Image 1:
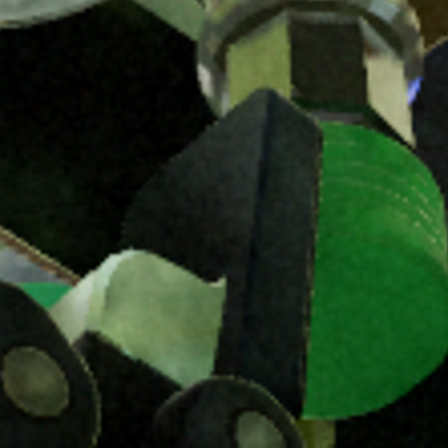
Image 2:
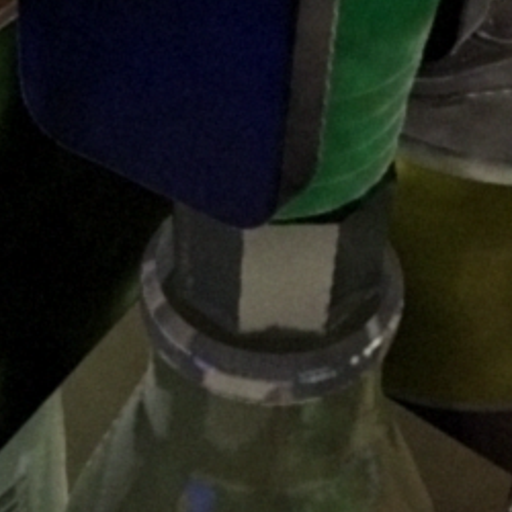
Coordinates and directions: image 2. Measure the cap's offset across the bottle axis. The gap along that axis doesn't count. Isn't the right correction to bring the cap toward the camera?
No

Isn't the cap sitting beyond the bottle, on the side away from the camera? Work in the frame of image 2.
No

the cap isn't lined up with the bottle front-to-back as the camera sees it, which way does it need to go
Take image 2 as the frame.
back, away from the camera

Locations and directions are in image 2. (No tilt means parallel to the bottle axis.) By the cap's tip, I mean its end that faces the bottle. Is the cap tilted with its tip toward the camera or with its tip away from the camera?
It's tilted 2° with its tip toward the camera.

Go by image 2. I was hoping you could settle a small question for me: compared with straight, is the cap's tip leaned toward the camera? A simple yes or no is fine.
Yes

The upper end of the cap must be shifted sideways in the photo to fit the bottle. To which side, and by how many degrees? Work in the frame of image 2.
Left, 7°

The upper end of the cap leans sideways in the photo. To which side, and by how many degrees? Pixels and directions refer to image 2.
Right, 7°

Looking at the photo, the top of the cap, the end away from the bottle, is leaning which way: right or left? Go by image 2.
right

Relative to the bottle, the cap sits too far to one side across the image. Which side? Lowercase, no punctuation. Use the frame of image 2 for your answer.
left

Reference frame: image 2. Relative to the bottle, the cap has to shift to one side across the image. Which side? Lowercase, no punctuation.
right

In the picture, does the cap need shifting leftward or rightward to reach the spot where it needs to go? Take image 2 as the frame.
It needs shifting rightward.
